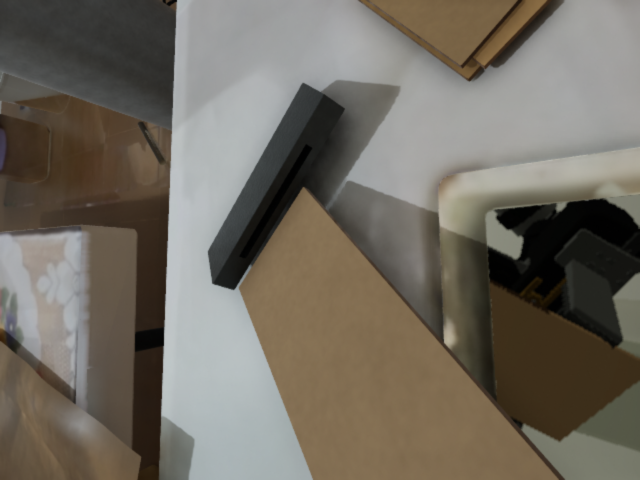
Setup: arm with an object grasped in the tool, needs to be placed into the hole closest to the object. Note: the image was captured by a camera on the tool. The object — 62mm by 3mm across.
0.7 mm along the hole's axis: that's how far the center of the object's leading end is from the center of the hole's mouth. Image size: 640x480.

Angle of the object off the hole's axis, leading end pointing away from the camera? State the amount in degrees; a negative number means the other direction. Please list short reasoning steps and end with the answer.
If it were straight, the object would be seen about 33° from end-on
It's seen about 39° from end-on
Its tail end leans 39 - 33 = 6° farther from the camera, so its leading end points closer to the camera
=> -6

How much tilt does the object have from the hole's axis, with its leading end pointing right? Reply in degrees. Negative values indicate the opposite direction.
-4

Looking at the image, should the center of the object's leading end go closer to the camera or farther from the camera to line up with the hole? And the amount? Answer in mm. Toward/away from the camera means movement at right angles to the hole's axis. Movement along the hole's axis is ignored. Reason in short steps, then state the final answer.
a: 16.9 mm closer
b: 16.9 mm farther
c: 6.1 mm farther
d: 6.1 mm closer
Leading end at (271, 240), hole at (274, 204)
Gap along the axis ≈ 0.7 mm
Pushed straight in, it lands at (271, 239)
Its miss has a component of 30.6 px farther from the camera
Scale that way ≈ 1.81 px/mm
Offset = 30.6 / 1.81 = 16.9 mm
=> a

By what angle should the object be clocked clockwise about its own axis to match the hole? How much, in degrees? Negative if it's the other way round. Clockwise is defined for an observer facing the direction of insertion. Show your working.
Across its leading end, its midline runs from (241, 288) to (305, 187)
Matched to the hole, that would run from (242, 288) to (304, 187)
So it's rolled about 1° clockwise
=> -1

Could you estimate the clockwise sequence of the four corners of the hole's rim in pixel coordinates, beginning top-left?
(306, 144), (312, 147), (245, 258), (238, 256)

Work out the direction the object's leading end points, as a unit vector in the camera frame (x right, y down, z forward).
[-0.41, -0.54, 0.74]

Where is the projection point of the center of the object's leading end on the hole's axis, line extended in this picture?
(274, 205)

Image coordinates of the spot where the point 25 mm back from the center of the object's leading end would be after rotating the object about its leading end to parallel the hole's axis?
(284, 269)
